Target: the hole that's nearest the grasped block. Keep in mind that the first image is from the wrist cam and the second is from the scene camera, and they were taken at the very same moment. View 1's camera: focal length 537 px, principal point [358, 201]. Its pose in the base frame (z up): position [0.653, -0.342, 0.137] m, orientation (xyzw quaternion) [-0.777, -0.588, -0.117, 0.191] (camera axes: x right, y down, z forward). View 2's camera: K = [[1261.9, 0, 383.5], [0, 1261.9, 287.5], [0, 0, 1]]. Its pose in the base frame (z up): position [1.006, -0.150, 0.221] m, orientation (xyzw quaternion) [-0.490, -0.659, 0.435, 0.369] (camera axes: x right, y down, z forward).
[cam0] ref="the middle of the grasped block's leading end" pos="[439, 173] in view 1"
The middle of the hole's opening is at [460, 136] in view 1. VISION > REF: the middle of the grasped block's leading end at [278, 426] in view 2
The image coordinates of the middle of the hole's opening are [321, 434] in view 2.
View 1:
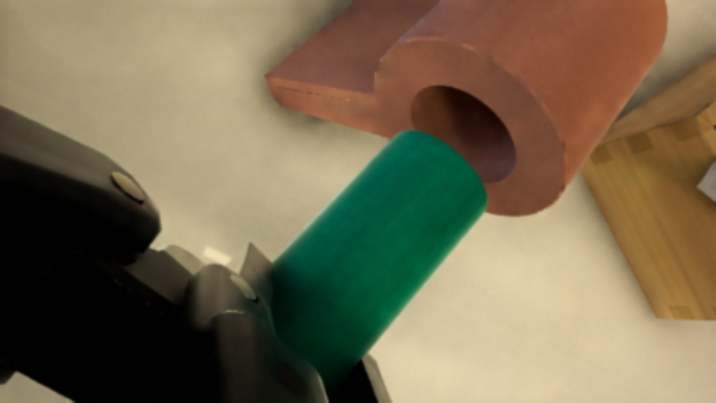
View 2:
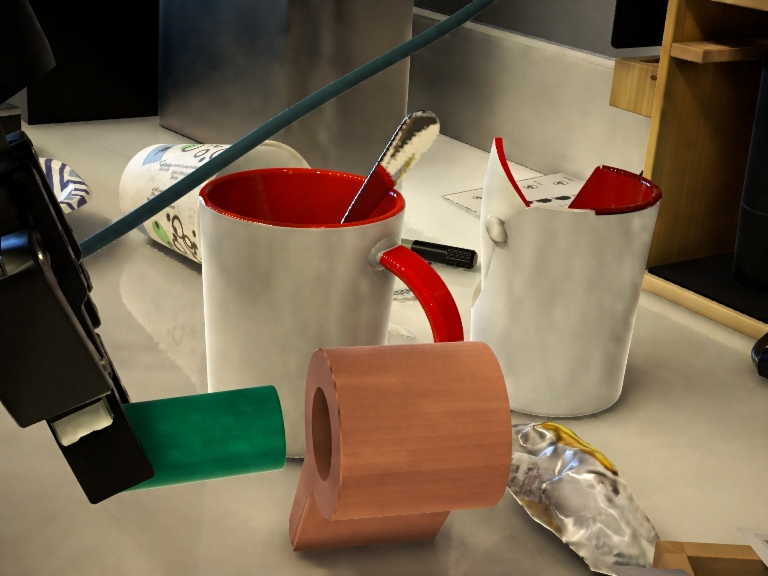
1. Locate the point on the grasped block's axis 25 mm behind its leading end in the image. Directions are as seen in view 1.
[373, 246]

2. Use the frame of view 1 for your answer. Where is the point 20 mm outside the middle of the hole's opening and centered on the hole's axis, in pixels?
[415, 187]

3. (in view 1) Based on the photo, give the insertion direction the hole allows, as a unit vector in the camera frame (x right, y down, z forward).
[0.62, -0.67, 0.40]

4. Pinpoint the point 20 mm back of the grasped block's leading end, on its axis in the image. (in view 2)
[218, 434]

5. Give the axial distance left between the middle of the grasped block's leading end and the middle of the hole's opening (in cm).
1.49

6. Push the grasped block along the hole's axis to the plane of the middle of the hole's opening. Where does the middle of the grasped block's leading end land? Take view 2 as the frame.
[322, 424]

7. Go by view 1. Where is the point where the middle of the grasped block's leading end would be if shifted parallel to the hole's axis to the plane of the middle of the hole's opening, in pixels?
[472, 135]

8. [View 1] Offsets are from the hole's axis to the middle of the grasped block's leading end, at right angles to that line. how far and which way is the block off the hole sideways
2.2 mm right

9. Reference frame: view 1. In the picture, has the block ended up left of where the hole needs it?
No

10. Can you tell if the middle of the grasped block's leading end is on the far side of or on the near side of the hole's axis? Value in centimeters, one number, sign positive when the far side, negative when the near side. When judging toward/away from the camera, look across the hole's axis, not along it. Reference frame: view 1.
-0.38

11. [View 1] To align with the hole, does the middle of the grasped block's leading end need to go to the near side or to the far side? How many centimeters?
0.38 cm to the far side

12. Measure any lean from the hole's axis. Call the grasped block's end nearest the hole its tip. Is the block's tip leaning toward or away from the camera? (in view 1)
It's leaning toward the camera.

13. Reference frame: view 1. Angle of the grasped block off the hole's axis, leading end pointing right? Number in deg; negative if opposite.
+1

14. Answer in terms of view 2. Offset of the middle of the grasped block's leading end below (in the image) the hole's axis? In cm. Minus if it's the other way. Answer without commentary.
-0.33

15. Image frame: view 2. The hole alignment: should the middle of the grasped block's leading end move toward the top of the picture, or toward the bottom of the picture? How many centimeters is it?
0.33 cm down
